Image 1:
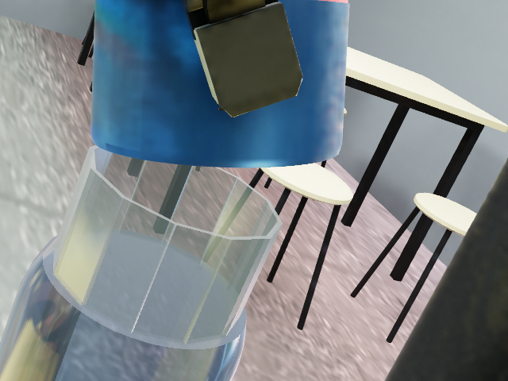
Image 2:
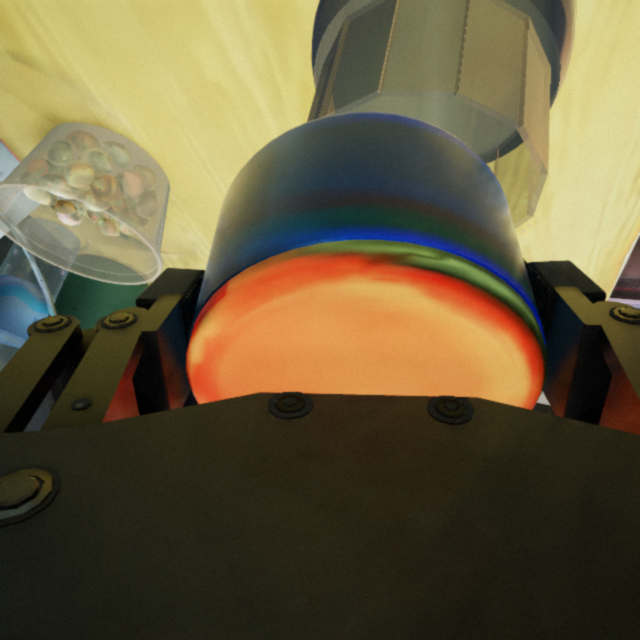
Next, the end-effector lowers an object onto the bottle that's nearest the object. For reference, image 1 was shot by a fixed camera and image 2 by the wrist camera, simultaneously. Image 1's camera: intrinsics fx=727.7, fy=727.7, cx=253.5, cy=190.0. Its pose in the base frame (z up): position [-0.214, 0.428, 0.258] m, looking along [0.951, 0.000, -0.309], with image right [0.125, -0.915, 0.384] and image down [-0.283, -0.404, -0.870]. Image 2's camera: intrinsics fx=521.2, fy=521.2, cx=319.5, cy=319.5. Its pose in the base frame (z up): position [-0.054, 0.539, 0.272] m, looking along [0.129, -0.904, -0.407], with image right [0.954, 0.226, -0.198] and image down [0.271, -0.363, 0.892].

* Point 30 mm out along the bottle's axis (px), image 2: (397, 301)
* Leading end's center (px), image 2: (361, 247)
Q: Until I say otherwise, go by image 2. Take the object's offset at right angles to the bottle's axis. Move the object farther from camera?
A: No
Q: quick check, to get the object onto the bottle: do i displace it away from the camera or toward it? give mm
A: toward the camera, 1 mm
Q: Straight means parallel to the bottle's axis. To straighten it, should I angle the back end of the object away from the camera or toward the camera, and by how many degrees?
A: Away from the camera, 19 degrees
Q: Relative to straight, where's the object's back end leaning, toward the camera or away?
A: It's leaning toward the camera.
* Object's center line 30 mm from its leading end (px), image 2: (361, 350)
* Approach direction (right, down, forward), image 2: [0.20, -0.89, 0.41]
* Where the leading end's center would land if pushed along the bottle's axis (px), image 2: (373, 186)
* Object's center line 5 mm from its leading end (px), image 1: (218, 123)
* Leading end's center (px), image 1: (217, 142)
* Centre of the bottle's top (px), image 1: (187, 186)
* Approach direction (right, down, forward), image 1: [-0.38, 0.87, 0.31]
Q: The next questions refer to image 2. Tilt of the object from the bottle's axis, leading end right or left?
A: Left
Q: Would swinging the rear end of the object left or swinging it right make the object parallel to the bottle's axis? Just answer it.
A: Left
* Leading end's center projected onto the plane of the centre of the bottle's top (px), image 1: (192, 201)
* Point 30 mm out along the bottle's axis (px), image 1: (228, 86)
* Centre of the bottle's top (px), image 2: (415, 189)
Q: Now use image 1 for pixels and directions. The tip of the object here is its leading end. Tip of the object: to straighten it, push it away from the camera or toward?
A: Away
